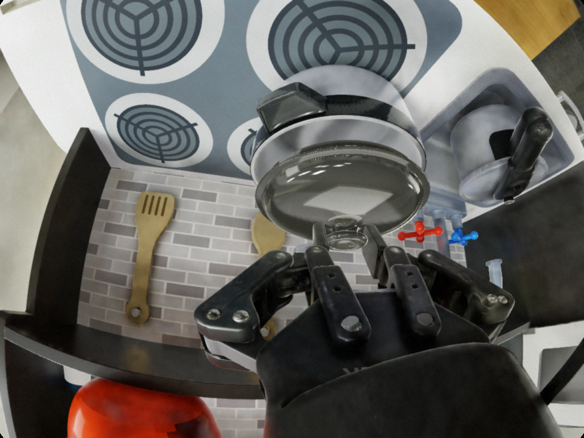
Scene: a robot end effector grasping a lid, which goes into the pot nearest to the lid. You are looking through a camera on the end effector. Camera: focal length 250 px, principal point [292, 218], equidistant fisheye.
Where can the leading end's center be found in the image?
[342, 193]

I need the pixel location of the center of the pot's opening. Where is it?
[339, 177]

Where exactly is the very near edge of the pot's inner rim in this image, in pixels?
[333, 119]

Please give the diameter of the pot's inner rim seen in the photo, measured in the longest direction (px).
167

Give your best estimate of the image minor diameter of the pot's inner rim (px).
90

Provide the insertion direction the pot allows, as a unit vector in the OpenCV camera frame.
[0.03, -0.93, 0.36]

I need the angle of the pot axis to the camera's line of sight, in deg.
60

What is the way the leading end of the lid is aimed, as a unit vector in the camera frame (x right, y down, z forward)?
[0.04, -0.90, 0.43]

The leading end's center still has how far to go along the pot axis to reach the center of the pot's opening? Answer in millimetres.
8 mm

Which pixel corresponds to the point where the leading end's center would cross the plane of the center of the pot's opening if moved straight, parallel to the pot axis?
[341, 183]

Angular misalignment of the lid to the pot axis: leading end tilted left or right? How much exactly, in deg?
1° left

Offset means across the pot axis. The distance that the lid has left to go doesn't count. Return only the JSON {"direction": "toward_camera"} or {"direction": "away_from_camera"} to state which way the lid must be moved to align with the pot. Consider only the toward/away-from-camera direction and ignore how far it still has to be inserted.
{"direction": "toward_camera"}

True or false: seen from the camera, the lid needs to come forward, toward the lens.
True

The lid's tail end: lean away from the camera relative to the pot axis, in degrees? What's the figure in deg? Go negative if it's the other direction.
-4

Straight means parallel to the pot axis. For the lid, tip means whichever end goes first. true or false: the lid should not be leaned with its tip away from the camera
true
